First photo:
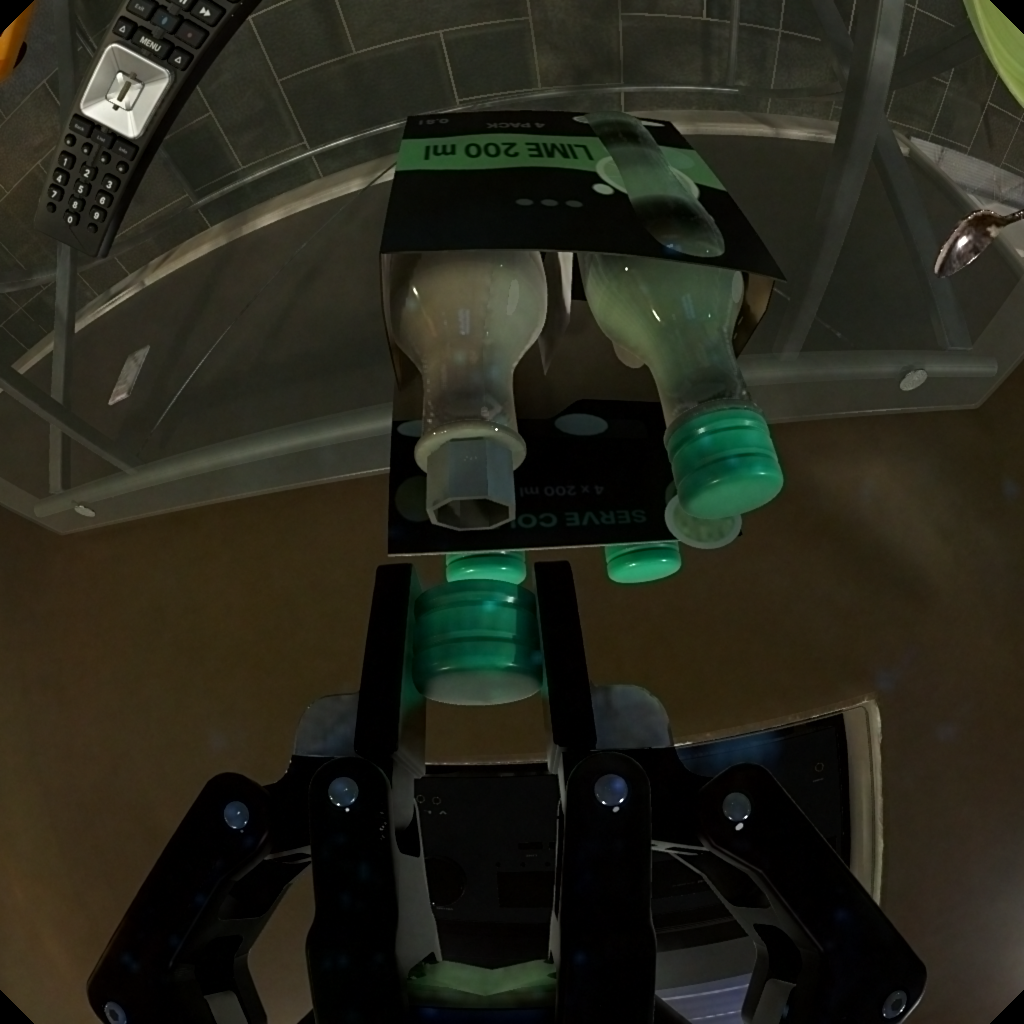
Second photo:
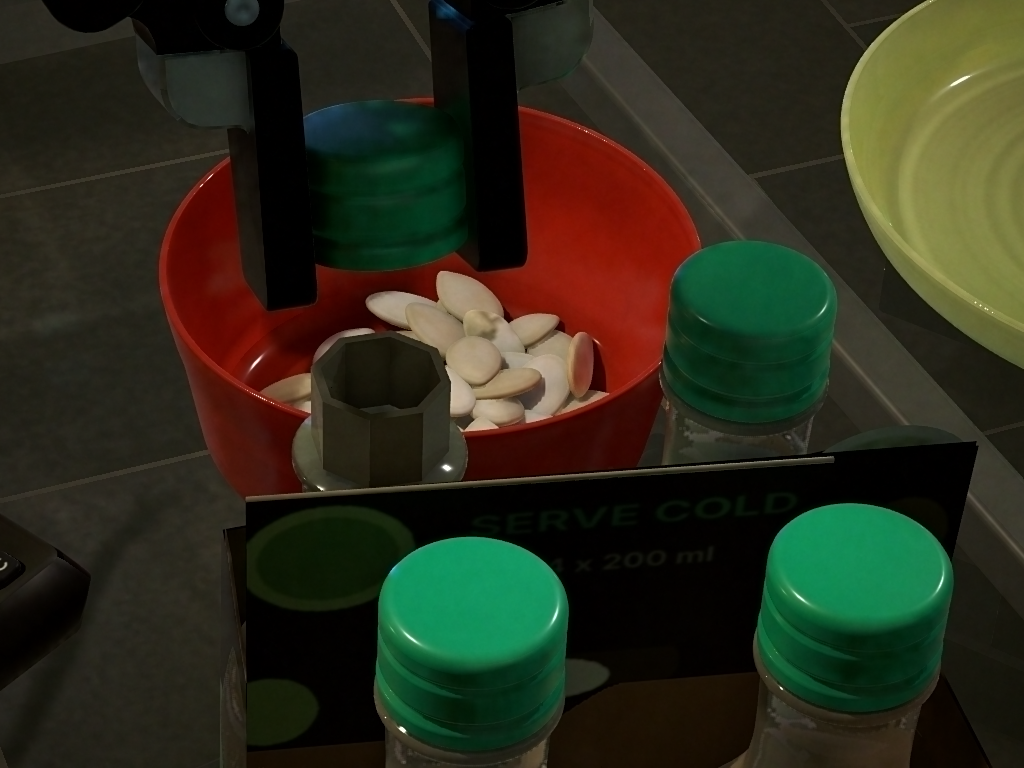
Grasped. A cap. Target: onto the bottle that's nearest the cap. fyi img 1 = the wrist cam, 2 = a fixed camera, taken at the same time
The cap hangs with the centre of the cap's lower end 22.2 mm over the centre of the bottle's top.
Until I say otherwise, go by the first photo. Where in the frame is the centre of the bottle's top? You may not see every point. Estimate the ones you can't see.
(472, 514)
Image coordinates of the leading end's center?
(477, 609)
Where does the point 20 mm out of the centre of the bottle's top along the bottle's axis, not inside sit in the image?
(475, 602)
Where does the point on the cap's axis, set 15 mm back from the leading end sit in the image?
(477, 679)
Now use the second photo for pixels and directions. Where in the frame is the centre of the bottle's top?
(380, 374)
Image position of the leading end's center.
(380, 238)
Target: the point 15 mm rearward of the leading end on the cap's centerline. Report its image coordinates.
(372, 140)
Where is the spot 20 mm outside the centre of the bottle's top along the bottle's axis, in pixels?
(382, 266)
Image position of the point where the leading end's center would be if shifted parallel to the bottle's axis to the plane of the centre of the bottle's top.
(378, 357)
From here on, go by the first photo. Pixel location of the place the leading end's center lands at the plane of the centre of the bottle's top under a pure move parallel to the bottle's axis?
(473, 507)
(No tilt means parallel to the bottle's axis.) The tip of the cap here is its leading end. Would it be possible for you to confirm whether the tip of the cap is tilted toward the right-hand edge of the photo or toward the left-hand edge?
It is tilted toward the right-hand edge.
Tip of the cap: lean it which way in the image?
Left
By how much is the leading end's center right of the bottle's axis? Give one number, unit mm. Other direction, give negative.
0
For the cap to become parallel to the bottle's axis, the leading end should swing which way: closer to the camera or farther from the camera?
Closer
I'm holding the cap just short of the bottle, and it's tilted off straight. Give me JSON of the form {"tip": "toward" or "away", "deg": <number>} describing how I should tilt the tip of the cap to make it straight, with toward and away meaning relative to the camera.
{"tip": "toward", "deg": 15}
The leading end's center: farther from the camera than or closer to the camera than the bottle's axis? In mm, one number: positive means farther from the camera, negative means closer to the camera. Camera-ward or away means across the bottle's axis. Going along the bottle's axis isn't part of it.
-4
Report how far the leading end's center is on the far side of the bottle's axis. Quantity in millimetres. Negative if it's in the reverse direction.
-4
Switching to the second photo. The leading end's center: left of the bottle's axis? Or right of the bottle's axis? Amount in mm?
0 mm
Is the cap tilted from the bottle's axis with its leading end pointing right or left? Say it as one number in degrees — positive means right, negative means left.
+5
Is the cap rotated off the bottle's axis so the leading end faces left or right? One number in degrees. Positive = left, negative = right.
-5
